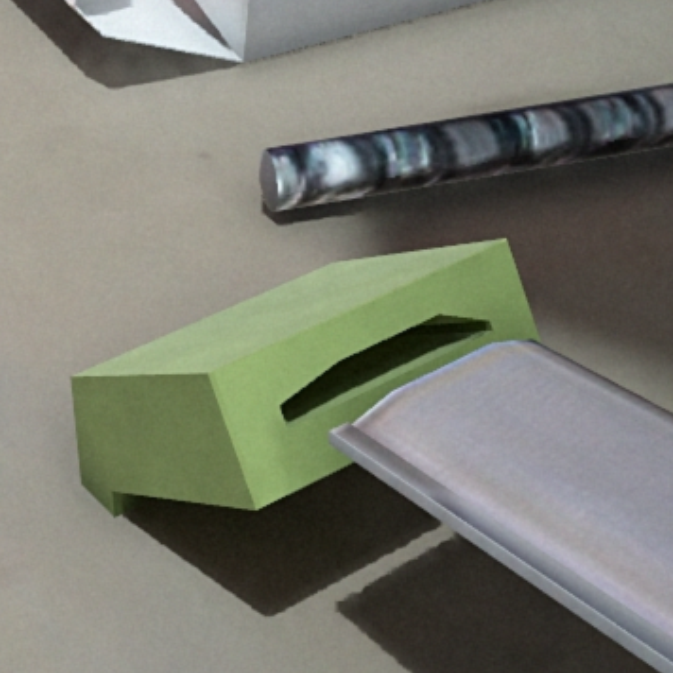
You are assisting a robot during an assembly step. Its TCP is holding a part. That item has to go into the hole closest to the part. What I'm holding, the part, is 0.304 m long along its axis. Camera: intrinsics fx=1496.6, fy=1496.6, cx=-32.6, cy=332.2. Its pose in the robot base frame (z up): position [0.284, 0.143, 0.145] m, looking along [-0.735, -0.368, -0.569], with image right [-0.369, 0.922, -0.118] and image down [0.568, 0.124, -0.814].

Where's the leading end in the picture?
x=433, y=381
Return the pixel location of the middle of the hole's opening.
x=387, y=359
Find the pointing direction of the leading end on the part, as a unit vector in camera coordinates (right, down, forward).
[-0.49, -0.41, 0.77]
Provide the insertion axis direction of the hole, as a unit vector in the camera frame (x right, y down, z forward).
[-0.36, 0.04, 0.93]
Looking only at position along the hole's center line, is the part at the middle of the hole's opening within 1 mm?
No
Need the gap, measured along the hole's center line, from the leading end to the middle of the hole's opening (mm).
10.5 mm
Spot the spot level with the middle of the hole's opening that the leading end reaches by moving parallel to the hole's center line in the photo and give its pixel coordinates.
x=377, y=382
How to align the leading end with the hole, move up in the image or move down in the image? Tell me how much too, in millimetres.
Up, 2.7 mm
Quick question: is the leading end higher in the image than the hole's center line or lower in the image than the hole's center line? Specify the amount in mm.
Lower, 2.7 mm
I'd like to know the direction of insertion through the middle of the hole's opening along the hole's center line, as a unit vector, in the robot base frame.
[-0.53, -0.67, -0.52]
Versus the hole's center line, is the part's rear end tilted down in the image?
Yes
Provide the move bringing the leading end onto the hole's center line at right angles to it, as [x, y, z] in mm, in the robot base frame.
[-2.6, 0.7, 1.7]
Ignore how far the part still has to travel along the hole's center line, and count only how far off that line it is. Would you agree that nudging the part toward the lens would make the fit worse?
Yes
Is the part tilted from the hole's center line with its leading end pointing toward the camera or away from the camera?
Toward
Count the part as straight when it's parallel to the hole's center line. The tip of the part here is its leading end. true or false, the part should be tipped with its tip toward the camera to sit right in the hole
false
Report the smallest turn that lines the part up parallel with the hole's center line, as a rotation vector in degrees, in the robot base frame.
[22, -18, 0]
